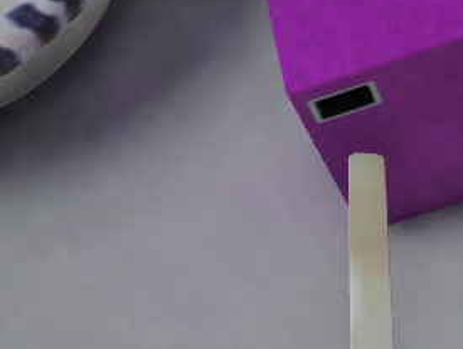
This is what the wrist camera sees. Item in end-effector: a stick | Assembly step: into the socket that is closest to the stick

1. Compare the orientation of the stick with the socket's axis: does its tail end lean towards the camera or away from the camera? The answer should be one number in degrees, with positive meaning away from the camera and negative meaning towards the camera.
-18

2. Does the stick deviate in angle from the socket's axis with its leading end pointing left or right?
Right

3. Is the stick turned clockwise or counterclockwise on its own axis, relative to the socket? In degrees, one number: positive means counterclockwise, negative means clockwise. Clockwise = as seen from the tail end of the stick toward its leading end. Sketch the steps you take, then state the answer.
Across its leading end, its midline runs from (348, 155) to (383, 156)
Matched to the socket, that would run from (349, 159) to (383, 151)
So it's rolled about 19° clockwise
So: -19

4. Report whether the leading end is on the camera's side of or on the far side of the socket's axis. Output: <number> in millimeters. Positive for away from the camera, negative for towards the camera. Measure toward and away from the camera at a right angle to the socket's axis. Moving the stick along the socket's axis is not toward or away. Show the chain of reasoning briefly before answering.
Leading end at (366, 155), socket at (345, 102)
Gap along the axis ≈ 12.3 mm
Pushed straight in, it lands at (354, 104)
Its miss has a component of 4.1 px away from the camera
Scale that way ≈ 3.5 px/mm
Offset = 4.1 / 3.5 = 1.2 mm
So: 1.2
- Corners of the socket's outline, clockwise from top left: (313, 102), (368, 84), (375, 102), (322, 119)
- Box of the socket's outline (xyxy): [313, 84, 375, 119]
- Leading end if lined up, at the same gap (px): (357, 153)
